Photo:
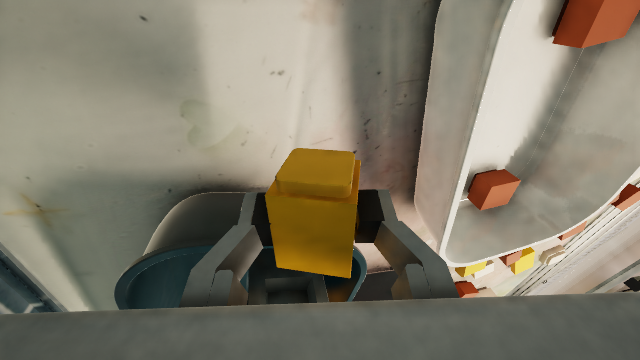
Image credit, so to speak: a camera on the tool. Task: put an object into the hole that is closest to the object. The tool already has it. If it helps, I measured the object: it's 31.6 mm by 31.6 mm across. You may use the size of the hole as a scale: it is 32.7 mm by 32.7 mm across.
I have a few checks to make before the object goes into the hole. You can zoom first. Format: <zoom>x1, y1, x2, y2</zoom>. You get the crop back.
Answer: <zoom>180, 50, 490, 360</zoom>
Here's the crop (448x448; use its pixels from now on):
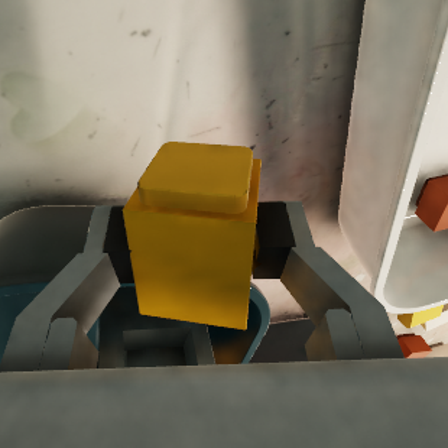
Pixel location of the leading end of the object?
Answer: [201, 281]
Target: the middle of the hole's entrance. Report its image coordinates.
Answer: [161, 362]
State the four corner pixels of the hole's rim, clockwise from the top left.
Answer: [123, 330], [190, 326], [204, 397], [125, 407]
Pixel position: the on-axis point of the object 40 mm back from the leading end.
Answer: [199, 175]
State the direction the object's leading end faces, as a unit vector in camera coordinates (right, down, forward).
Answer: [0.01, 0.85, 0.53]
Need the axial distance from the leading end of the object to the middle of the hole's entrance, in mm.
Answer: 64 mm
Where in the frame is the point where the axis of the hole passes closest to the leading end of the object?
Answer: [193, 265]
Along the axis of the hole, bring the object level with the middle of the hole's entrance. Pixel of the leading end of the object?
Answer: [166, 377]
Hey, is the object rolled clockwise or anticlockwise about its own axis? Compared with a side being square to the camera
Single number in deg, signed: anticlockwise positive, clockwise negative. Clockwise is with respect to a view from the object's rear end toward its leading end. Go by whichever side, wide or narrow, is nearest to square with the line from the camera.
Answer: -11
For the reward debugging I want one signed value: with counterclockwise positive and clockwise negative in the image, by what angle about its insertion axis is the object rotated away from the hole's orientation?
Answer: -23°
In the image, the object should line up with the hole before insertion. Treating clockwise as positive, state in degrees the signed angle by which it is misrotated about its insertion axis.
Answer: +23°
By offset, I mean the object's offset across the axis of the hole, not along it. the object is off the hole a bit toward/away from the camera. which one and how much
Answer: toward, 5 mm
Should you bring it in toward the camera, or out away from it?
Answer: Out away from it
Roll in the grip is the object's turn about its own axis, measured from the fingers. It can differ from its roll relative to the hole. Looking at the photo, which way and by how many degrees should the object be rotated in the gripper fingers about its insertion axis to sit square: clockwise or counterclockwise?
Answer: counterclockwise, 12°
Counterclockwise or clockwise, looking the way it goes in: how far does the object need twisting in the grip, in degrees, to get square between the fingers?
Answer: counterclockwise, 12 degrees
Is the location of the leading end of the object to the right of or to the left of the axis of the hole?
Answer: Right
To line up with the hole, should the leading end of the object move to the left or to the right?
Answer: Left
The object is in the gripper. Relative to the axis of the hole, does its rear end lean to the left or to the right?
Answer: Left
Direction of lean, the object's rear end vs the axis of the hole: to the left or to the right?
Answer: Left
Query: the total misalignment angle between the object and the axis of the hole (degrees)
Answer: 15 degrees
